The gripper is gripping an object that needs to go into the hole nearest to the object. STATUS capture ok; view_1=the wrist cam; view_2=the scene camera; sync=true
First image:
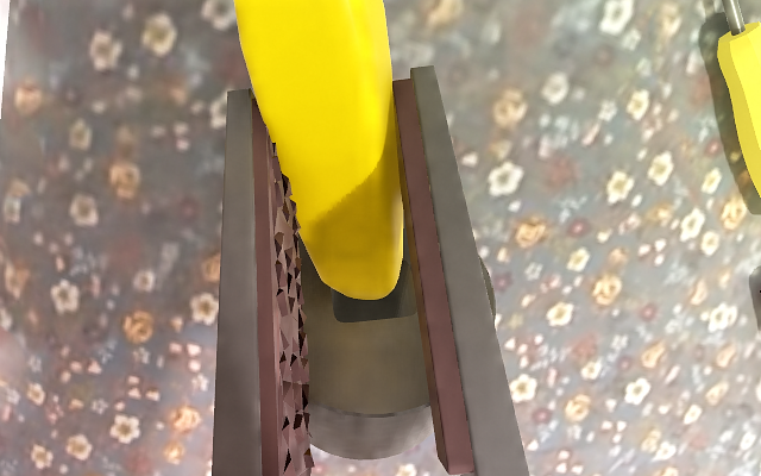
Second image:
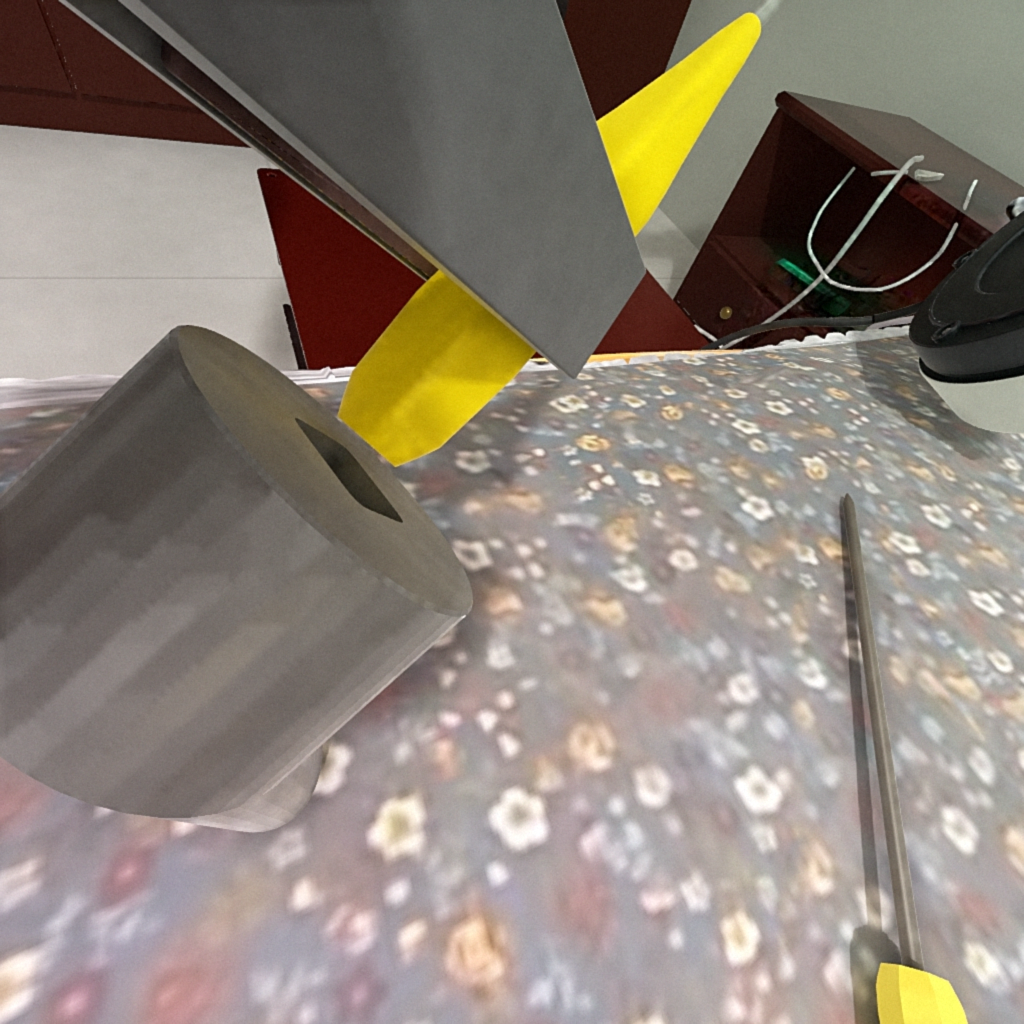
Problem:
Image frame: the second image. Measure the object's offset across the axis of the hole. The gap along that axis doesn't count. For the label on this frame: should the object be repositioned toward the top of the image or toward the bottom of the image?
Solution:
Bottom
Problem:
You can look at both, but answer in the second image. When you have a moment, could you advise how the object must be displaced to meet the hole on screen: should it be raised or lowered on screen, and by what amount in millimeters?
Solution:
Lowered, 1.9 mm
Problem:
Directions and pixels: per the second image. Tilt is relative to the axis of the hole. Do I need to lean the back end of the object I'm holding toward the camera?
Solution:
Yes.
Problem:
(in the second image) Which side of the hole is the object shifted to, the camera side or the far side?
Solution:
The far side, 0.9 mm.
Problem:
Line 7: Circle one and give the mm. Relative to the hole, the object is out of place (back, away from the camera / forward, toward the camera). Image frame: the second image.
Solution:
Back, away from the camera, 0.9 mm
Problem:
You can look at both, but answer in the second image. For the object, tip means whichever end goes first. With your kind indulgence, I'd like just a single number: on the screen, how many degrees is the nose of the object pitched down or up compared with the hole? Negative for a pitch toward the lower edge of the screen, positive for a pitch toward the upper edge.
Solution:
-4°
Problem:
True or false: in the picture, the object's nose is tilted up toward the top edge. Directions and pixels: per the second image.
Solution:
False
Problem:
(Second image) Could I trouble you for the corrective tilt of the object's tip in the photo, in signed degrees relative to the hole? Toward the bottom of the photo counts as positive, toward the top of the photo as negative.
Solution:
-4°
